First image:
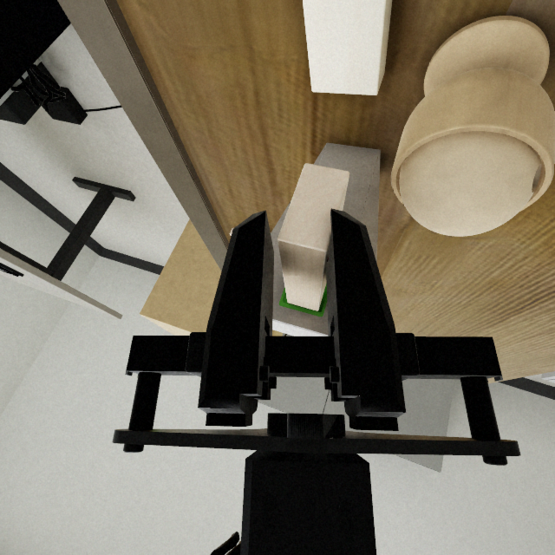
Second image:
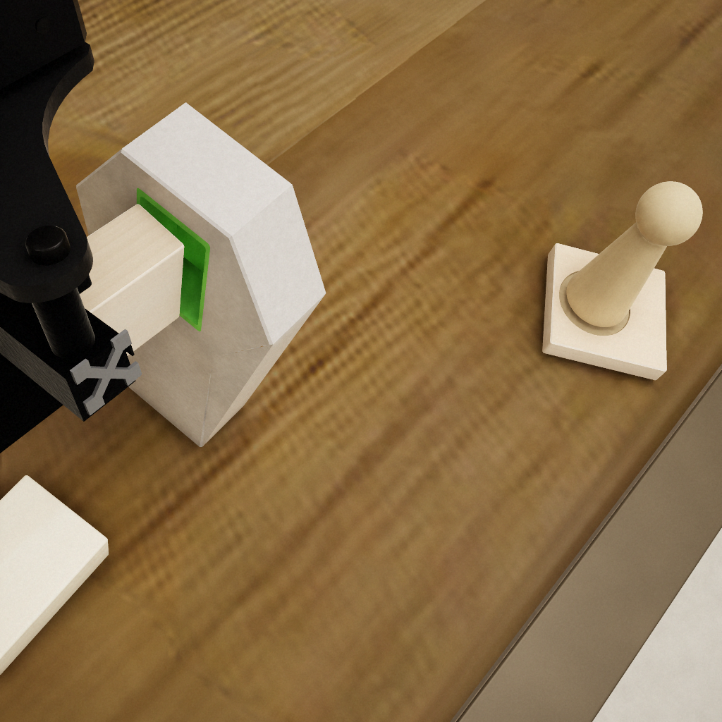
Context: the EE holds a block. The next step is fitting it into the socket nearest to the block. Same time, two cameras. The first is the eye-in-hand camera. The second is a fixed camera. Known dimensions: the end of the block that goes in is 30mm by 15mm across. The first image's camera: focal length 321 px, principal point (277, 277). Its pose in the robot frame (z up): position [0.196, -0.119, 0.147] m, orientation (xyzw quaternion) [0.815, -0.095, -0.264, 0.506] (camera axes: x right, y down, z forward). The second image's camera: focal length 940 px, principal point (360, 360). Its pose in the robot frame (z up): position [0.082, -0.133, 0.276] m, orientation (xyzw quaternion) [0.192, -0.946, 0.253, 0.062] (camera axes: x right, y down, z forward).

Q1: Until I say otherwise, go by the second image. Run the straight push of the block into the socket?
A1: Not yet. Swing the block's tail end 3.9 degrees toward the bottom of the picture, pivoting on its leading end. Shift the block 1.9 mm toward the bottom of the picture and 2.2 mm to the far side. Then push it straight in.
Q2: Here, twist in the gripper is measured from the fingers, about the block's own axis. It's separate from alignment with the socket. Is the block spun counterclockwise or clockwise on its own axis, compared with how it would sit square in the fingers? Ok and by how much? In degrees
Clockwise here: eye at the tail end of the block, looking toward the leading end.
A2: clockwise, 16.7 degrees
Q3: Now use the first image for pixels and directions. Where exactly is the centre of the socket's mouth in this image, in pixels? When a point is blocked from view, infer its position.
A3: (311, 275)
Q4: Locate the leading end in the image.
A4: (311, 278)
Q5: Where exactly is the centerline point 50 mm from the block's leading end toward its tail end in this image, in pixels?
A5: (314, 221)
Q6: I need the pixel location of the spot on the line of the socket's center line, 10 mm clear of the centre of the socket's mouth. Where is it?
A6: (310, 266)
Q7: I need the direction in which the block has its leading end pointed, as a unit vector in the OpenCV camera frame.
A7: [0.08, 0.38, 0.92]
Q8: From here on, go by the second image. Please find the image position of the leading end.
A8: (160, 262)
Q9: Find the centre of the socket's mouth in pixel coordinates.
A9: (170, 264)
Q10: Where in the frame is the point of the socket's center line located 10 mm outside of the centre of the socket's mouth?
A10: (140, 290)
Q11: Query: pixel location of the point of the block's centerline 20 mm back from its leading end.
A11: (92, 310)
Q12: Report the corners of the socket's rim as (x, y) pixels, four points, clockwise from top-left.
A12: (140, 194), (206, 247), (197, 326), (140, 279)
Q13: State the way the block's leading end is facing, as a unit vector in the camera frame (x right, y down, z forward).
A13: [0.65, -0.58, 0.48]
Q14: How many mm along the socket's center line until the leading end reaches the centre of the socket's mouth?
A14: 2.6 mm
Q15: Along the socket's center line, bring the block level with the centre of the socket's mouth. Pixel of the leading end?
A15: (168, 255)
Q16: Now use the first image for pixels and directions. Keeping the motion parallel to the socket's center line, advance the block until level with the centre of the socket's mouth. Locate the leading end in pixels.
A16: (311, 280)
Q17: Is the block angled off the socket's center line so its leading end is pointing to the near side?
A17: no
